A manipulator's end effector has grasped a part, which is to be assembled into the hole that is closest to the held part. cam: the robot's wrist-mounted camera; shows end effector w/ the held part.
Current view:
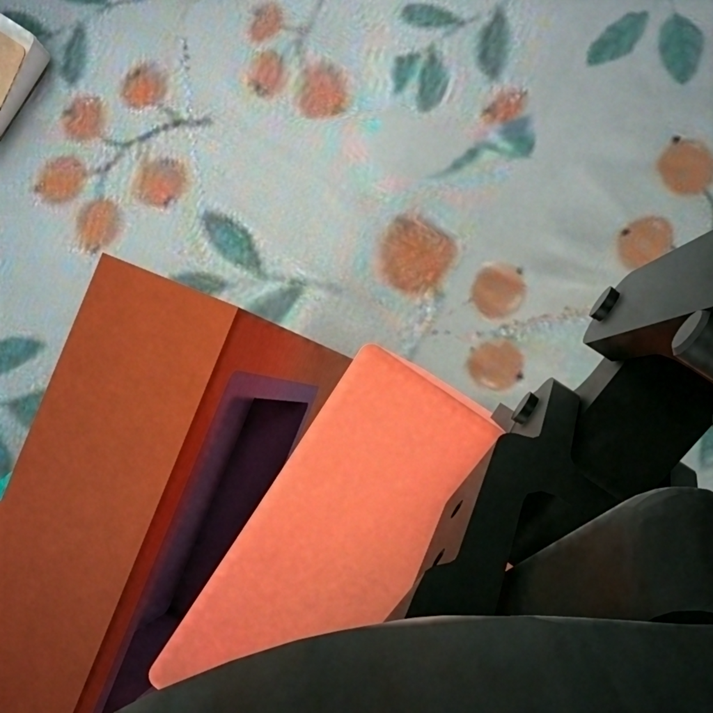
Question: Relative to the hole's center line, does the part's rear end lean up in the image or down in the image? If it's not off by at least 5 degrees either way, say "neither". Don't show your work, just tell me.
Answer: down
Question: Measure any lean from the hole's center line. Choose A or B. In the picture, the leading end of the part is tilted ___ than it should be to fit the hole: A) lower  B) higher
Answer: B
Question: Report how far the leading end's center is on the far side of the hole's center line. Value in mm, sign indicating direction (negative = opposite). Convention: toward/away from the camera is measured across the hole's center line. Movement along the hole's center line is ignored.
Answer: -30
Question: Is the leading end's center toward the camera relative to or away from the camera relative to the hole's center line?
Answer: toward
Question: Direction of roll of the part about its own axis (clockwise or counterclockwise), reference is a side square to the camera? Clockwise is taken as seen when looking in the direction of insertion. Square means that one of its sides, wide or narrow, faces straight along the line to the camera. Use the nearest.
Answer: counterclockwise
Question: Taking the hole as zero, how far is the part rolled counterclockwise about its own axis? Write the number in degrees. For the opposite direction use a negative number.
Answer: 1
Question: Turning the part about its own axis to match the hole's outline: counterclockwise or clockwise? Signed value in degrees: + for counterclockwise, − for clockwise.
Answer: -1
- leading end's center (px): (303, 489)
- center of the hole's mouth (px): (221, 537)
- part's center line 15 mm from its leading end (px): (360, 531)
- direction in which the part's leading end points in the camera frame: [-0.81, -0.55, 0.20]
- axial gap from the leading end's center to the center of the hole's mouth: 19 mm
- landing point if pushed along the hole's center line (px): (223, 454)
